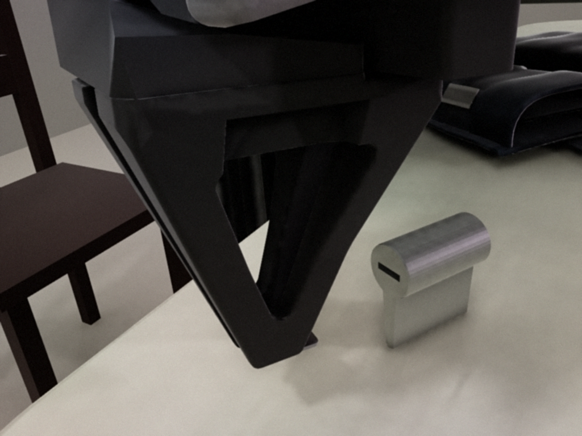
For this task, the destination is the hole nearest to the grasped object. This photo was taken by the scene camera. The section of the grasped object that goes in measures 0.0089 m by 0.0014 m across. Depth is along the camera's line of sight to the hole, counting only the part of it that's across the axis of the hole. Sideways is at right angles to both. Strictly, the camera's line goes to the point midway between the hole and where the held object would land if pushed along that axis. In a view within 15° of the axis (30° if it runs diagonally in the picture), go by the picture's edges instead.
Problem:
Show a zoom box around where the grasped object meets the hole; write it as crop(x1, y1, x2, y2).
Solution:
crop(270, 250, 410, 390)
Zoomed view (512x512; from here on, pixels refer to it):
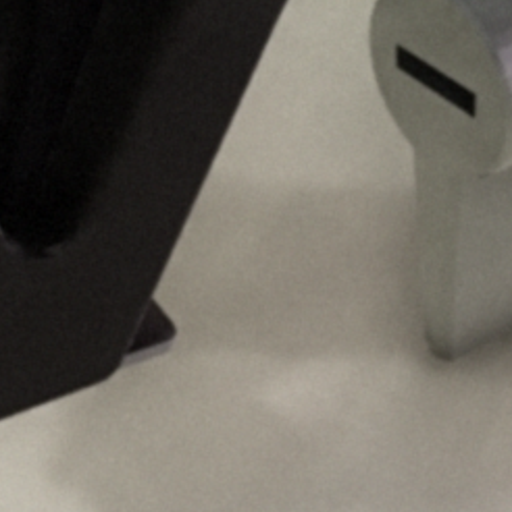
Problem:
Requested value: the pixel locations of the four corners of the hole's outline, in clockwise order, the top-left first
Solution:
(396,43), (475,94), (475,118), (396,66)
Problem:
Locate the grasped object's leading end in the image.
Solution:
(153,304)
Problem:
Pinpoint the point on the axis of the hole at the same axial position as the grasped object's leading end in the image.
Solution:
(142,203)
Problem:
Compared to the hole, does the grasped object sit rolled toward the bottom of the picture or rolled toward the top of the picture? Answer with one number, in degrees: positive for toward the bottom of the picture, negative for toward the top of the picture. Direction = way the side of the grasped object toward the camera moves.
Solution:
13
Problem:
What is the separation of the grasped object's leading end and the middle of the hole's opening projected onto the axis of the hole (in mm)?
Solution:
28 mm
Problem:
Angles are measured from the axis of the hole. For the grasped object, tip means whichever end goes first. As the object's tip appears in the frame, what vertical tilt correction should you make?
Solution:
Tip tilted up
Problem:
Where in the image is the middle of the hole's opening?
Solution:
(434,80)
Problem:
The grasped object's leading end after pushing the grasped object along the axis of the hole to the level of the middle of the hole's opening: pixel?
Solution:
(437,176)
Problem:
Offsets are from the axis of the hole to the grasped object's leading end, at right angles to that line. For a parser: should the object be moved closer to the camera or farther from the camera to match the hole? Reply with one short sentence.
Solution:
It should be moved closer to the camera.
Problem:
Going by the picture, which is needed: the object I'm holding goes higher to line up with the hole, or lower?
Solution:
higher
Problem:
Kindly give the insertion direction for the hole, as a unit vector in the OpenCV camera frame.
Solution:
[0.86, -0.29, 0.43]
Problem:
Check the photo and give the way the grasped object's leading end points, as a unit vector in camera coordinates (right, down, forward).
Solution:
[0.87, -0.16, 0.47]
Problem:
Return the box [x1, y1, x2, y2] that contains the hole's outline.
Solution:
[396, 43, 475, 118]
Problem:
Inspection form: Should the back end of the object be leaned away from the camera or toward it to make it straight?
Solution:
The back end should be leaned 5° away from the camera.
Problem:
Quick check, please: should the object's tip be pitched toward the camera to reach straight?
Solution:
Yes
